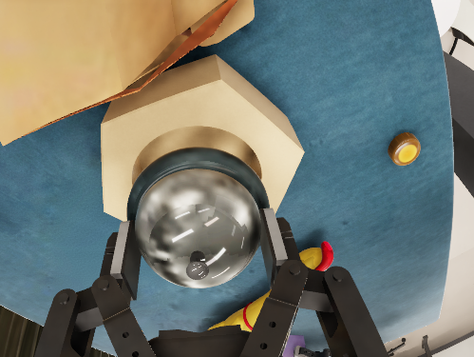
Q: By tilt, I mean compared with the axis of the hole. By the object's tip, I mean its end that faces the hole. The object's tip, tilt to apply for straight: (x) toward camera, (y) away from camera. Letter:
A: x
